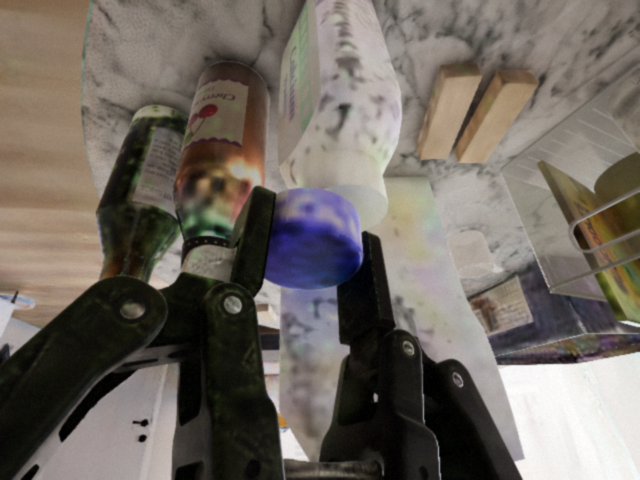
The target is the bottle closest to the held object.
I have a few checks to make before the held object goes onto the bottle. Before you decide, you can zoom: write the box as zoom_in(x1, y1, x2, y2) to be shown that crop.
zoom_in(150, 100, 410, 360)
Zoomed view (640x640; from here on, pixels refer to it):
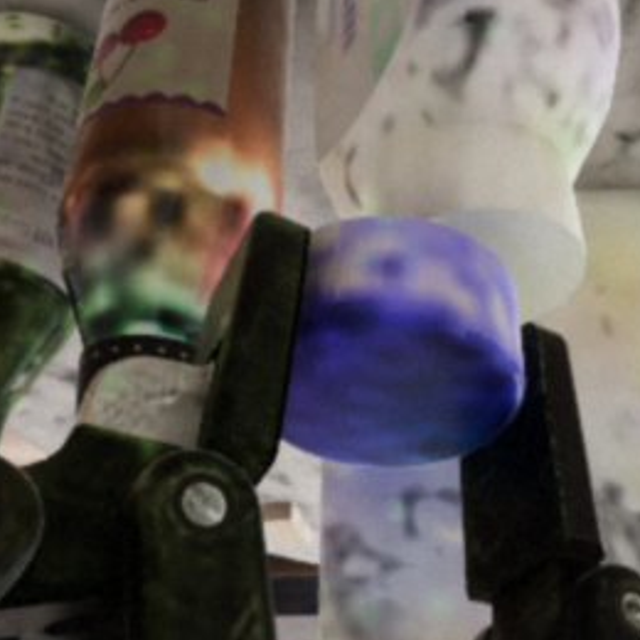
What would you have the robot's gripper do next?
Swing the held object's back end 3.1° right and 7.1° to the far side, pivoting on its leading end. Shift the held object 0.014 m right and 0.006 m to the far side. Then guide it straight on.
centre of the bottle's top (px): (476, 279)
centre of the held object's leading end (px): (387, 309)
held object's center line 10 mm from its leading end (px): (384, 362)
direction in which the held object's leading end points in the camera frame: [0.02, -0.80, 0.61]
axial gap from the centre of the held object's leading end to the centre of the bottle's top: 0.009 m
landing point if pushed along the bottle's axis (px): (386, 263)
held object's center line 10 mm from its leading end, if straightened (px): (389, 366)
